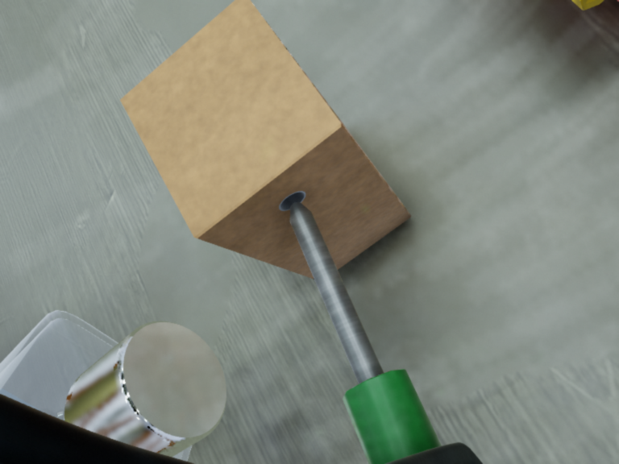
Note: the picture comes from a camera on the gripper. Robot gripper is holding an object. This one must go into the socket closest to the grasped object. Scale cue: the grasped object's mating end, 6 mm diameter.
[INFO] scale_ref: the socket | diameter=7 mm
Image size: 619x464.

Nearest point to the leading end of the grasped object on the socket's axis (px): [294, 204]
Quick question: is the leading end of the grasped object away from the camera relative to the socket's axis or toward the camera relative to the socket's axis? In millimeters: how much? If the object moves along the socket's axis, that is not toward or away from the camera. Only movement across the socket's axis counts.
Away, 0.3 mm
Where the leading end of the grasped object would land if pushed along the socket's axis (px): [293, 201]
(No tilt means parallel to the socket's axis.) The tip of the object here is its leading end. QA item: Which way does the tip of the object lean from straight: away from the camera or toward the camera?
The tip leans 5° away from the camera.
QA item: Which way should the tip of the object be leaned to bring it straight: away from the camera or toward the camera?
The tip should be leaned 5° toward the camera.
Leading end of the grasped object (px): [295, 204]
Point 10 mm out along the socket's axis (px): [312, 231]
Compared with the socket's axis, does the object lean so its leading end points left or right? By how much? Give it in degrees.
Right, 8°
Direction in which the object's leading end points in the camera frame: [-0.36, -0.82, 0.44]
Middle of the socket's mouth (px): [292, 201]
